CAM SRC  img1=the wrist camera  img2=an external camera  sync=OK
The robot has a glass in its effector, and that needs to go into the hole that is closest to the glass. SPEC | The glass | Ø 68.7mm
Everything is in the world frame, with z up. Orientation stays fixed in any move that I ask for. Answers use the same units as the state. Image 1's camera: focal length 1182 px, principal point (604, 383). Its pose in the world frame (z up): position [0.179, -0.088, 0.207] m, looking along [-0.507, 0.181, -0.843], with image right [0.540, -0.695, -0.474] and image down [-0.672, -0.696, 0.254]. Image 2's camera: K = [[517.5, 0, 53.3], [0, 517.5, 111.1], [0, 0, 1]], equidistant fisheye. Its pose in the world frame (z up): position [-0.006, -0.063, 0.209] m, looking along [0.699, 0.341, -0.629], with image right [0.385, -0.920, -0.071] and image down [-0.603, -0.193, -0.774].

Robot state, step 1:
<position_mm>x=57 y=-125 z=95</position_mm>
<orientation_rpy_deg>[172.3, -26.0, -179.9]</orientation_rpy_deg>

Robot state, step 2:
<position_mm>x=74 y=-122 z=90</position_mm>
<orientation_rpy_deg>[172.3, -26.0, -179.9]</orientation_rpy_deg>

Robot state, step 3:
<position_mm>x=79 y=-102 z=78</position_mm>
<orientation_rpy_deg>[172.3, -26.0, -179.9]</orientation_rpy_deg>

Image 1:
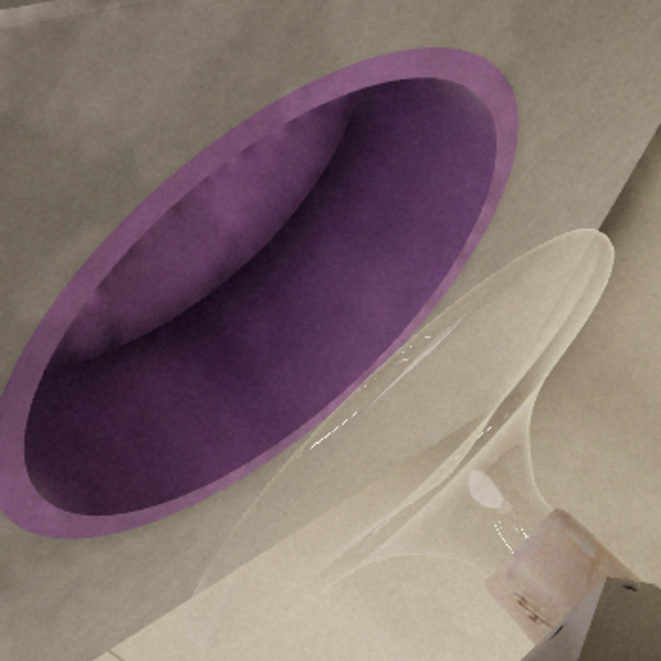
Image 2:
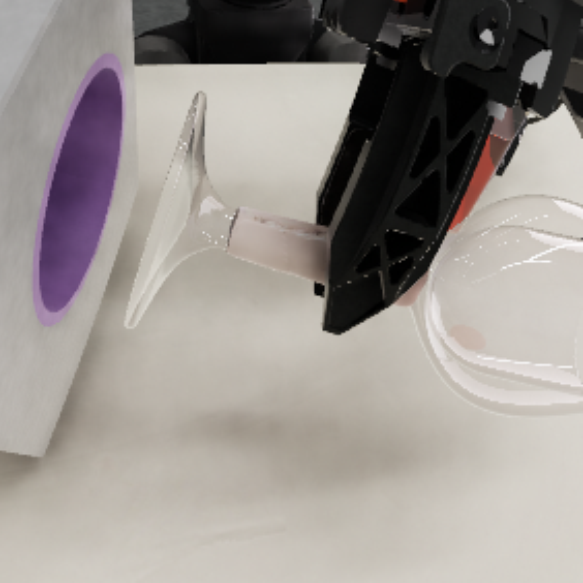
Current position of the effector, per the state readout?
x=79 y=-102 z=78
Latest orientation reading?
[172.3, -26.0, -179.9]
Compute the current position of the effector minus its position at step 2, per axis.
x=5 y=20 z=-12
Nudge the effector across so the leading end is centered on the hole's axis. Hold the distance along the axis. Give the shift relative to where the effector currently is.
x=0 y=0 z=0
